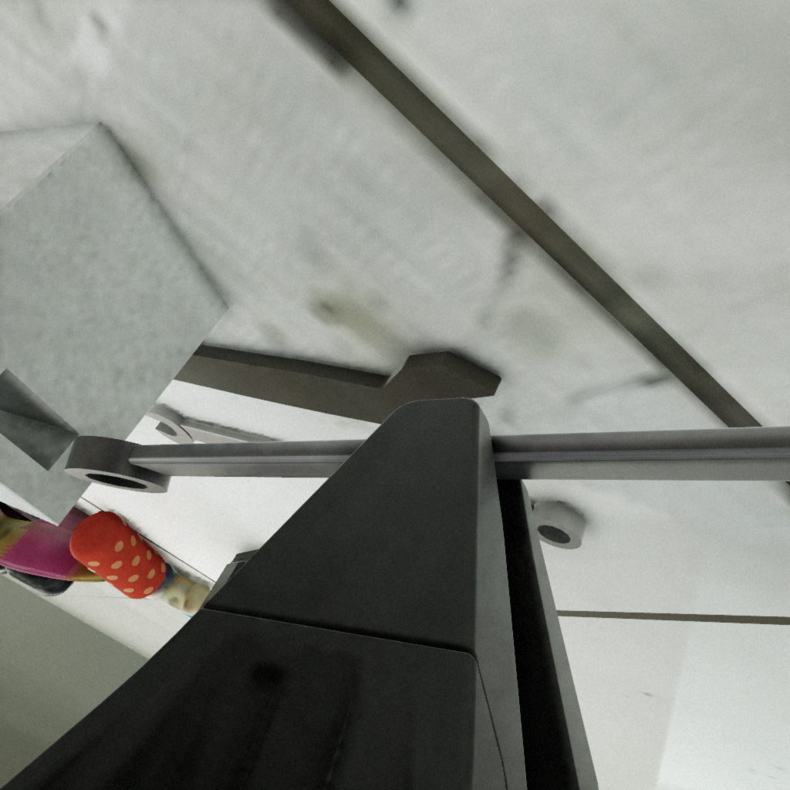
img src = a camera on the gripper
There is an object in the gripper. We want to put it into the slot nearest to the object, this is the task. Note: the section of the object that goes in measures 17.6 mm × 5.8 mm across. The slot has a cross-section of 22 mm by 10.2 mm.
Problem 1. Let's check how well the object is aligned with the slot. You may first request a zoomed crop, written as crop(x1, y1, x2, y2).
crop(0, 260, 450, 710)
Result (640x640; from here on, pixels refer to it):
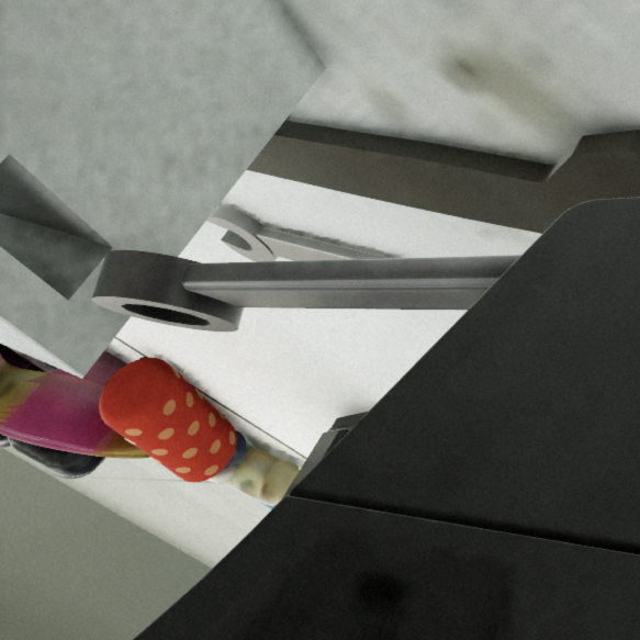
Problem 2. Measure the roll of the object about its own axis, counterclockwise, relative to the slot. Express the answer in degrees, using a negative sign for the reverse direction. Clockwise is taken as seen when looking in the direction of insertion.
18.6
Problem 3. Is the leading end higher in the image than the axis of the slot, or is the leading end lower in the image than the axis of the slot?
Lower
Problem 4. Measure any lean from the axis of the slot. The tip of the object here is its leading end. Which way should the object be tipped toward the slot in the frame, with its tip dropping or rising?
rising
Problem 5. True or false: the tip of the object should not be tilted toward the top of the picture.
False
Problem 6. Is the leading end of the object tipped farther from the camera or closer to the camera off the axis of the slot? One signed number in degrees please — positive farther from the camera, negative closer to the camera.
4.8
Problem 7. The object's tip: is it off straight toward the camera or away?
Away, by 4.8°.
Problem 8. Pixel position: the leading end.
[130, 293]
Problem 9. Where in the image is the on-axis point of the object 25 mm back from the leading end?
[258, 292]
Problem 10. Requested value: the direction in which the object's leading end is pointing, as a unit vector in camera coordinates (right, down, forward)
[-0.85, 0.06, 0.53]
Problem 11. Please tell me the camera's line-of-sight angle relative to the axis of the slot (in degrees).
31.6
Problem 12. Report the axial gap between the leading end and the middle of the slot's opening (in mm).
22.7
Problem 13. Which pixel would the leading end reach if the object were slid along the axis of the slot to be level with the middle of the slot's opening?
[34, 261]
